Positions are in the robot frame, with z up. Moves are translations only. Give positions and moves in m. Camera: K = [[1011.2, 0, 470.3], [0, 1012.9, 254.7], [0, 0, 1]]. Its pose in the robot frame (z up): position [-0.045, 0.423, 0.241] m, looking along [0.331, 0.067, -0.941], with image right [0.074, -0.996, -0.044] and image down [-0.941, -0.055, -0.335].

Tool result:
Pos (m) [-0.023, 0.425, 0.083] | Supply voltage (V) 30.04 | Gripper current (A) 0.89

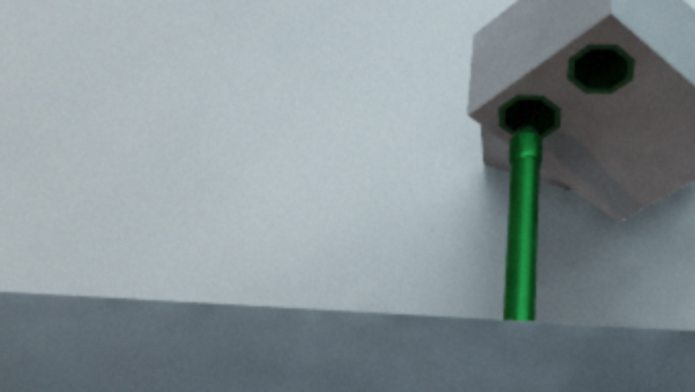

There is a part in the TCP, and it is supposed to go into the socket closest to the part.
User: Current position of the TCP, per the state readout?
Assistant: [-0.023, 0.425, 0.083]
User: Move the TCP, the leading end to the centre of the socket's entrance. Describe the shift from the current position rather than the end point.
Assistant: [0.004, 0.000, -0.003]
